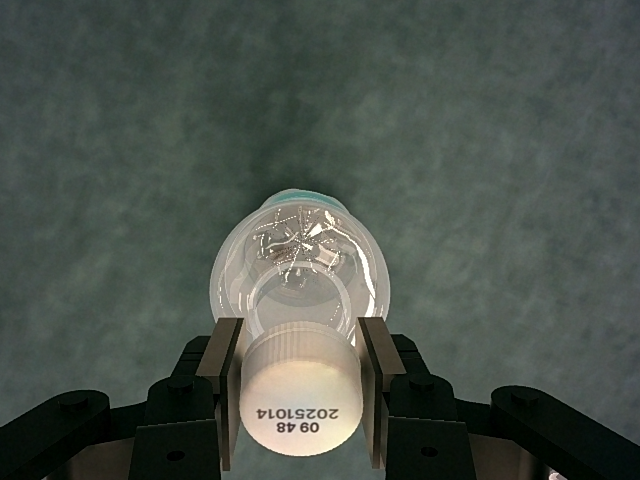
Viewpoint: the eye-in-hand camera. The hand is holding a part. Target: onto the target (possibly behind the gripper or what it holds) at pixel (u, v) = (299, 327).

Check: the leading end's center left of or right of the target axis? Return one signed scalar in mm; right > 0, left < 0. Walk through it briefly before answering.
Leading end at [301, 371], target at [299, 327]
Gap along the axis ≈ 5.8 mm
Pushed straight on, it lands at [301, 363]
Its miss has a component of 3.3 px right
Scale that way ≈ 3.8 px/mm
Offset = 3.3 / 3.8 = 0.9 mm
=> 0.9

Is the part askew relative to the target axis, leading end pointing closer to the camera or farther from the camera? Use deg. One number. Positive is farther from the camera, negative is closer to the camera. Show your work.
If it were straight, the part would be seen about 20° from end-on
It's seen about 37° from end-on
Its rear end leans 37 - 20 = 17° farther from the camera, so its leading end points closer to the camera
=> -17

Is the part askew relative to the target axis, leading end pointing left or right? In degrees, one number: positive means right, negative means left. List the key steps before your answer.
Leading end at [301, 371]
10 mm back along its center line: [301, 397]
If it were straight, that would be at [301, 386]
The difference has a component of 0.6 px right
At about 4.19 px/mm, that's 0.6 / 4.19 = 0.1 mm
Its rear end leans asin(0.1 / 10) = 1° that way, so its leading end points left
=> -1

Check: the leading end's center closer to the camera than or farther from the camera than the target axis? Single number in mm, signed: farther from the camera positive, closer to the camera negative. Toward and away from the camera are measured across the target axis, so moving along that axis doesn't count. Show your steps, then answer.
Leading end at [301, 371], target at [299, 327]
Gap along the axis ≈ 5.8 mm
Pushed straight on, it lands at [301, 363]
Its miss has a component of 35.9 px farther from the camera
Scale that way ≈ 3.67 px/mm
Offset = 35.9 / 3.67 = 9.8 mm
=> 9.8
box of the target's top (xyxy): [251, 281, 346, 373]
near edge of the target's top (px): [300, 280]
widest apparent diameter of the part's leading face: 120 px
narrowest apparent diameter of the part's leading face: 97 px
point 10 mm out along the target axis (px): [298, 339]
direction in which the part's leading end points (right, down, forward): [-0.03, -0.42, 0.91]
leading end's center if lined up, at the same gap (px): [298, 334]
